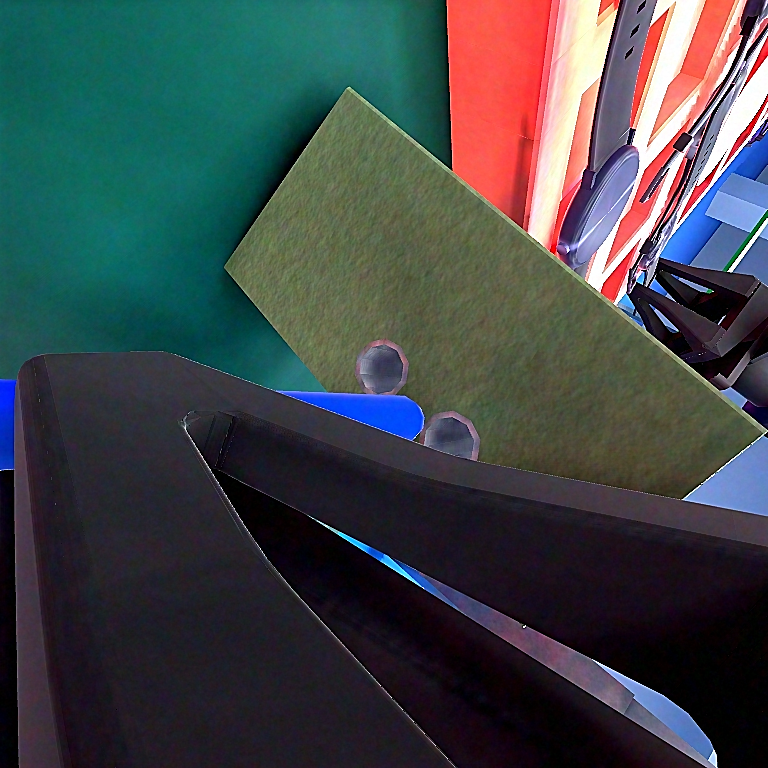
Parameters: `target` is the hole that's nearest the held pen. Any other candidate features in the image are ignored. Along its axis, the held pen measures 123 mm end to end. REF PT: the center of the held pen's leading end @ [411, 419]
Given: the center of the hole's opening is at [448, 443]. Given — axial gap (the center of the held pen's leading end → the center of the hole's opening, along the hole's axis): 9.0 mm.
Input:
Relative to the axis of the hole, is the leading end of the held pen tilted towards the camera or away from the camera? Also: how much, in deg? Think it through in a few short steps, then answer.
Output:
If it were straight, the held pen would be seen about 24° from end-on
It's seen about 39° from end-on
Its tail end leans 39 - 24 = 15° away from the camera, so its leading end points towards the camera
=> 15° towards
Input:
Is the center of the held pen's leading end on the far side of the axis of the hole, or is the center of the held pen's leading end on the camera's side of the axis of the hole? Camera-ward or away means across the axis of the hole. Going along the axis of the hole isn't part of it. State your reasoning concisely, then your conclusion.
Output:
Leading end at [411, 419], hole at [448, 443]
Gap along the axis ≈ 9.0 mm
Pushed straight in, it lands at [431, 418]
Its miss has a component of 12.9 px away from the camera
Scale that way ≈ 5.23 px/mm
Offset = 12.9 / 5.23 = 2.5 mm
=> far side
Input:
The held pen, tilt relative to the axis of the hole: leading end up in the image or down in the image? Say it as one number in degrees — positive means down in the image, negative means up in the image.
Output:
3
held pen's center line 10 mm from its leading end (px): [369, 420]
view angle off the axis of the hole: 21°
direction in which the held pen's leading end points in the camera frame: [0.67, 0.04, 0.74]
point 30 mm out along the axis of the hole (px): [364, 459]
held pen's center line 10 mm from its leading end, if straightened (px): [383, 421]
